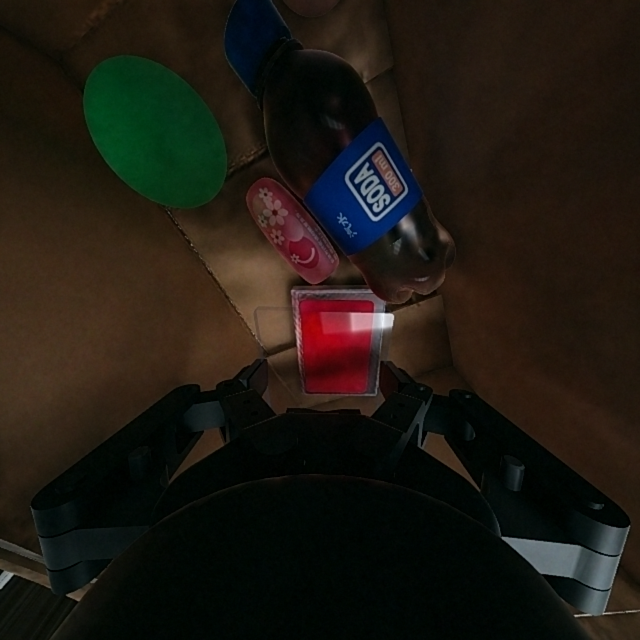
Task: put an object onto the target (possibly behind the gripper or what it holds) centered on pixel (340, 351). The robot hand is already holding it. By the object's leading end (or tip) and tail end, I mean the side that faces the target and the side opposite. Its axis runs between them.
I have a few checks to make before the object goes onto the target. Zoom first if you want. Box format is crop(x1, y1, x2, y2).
crop(210, 220, 450, 460)
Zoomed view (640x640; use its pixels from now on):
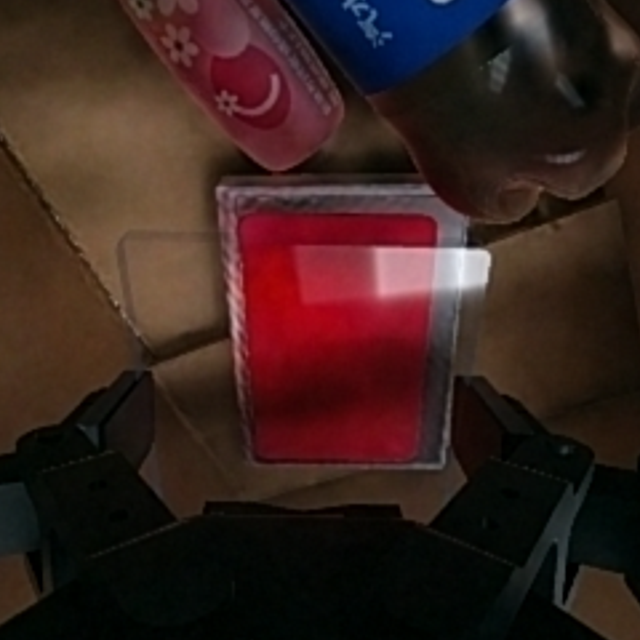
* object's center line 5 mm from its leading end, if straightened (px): [305, 457]
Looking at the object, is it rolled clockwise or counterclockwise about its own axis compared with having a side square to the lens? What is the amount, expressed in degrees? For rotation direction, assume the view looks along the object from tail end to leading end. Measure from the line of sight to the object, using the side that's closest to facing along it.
1° clockwise
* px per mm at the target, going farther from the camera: 2.2
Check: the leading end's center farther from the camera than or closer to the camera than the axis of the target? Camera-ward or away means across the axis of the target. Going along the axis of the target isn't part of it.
closer
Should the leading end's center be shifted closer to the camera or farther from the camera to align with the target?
farther
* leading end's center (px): [305, 443]
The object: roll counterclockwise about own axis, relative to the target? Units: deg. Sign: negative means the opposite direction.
-2
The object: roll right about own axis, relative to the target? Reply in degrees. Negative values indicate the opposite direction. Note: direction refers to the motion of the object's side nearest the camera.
+2
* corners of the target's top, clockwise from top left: [227, 198], [476, 194], [439, 467], [251, 466]
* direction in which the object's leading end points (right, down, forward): [0.02, -0.46, 0.89]
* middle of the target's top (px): [347, 350]
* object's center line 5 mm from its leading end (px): [305, 456]
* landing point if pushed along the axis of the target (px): [306, 334]
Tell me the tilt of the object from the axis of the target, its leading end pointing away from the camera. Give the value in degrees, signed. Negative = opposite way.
0
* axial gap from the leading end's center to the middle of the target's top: 52.1 mm
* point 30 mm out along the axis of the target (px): [352, 407]
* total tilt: 0°
